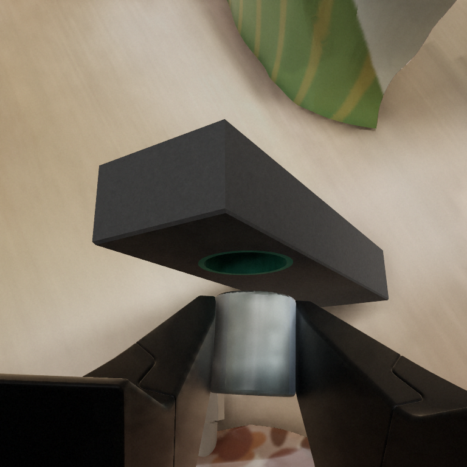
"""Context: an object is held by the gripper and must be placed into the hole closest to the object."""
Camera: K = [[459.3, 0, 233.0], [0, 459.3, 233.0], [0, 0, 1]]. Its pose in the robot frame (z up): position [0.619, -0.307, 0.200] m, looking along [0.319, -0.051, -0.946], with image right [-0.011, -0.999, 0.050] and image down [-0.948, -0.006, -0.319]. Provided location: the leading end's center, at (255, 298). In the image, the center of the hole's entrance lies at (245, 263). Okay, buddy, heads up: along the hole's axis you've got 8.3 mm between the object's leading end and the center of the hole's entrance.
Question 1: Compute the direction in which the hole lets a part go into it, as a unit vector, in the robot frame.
[1.00, 0.00, 0.00]
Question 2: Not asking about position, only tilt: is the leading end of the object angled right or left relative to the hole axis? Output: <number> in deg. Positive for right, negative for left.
+3
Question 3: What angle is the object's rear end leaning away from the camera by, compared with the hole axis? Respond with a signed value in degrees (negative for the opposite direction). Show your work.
If it were straight, the object would be seen about 79° from end-on
It's seen about 79° from end-on
Its rear end leans 79 - 79 = 0°
Final answer: 0
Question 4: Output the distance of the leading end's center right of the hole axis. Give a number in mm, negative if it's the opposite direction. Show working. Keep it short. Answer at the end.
Leading end at (255, 298), hole at (245, 263)
Gap along the axis ≈ 8.3 mm
Pushed straight in, it lands at (254, 263)
Its miss has a component of 8.8 px right
Scale that way ≈ 4.17 px/mm
Offset = 8.8 / 4.17 = 2.1 mm
Final answer: +2.1
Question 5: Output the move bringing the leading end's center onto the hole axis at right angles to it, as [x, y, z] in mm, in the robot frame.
[0.0, 2.1, -0.1]
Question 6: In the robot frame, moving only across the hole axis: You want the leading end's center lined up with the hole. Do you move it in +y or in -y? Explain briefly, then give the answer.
Move right ≈ -2.1 mm, along [0.00, -1.00, 0.09]
Move away from the camera ≈ -0.1 mm, along [0.00, -0.09, -1.00]
y: -2.1 × -1.0 + -0.1 × -0.09 = 2.1 mm
Final answer: +y
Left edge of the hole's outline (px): (204, 264)
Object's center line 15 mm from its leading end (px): (252, 364)
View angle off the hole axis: 75°
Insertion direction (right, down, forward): [-0.01, -0.95, 0.32]
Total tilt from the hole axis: 4°
